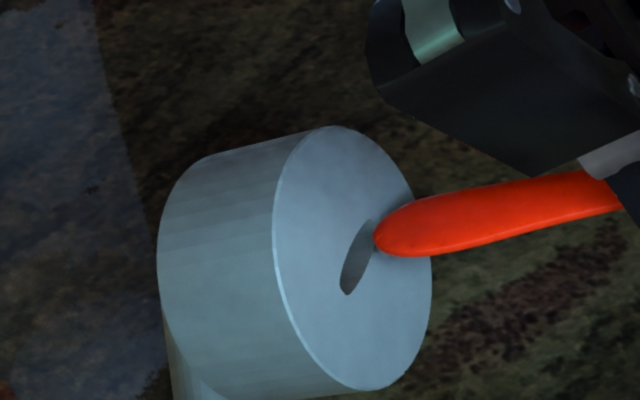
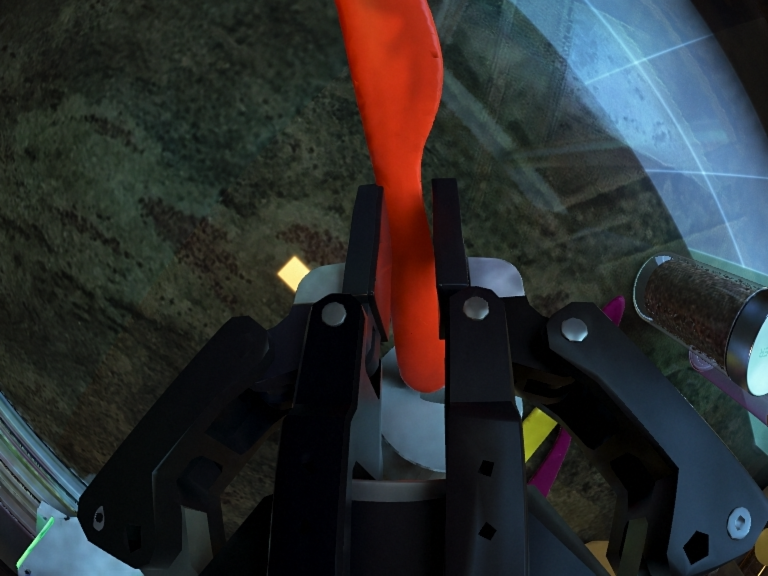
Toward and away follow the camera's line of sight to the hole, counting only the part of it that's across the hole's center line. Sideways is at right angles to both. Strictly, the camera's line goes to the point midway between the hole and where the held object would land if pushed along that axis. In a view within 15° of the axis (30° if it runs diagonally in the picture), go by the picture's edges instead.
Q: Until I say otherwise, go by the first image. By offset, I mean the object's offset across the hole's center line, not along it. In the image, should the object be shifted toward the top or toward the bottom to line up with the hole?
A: Toward the bottom

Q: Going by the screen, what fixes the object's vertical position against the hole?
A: Bring it lower

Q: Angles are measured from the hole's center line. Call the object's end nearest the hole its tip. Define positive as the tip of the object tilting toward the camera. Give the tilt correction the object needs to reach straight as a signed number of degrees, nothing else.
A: -18

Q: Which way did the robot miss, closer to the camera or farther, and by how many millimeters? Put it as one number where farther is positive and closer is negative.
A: +7.1 mm

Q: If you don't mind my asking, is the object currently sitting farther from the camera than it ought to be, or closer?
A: farther

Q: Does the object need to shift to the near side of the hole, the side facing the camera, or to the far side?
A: near
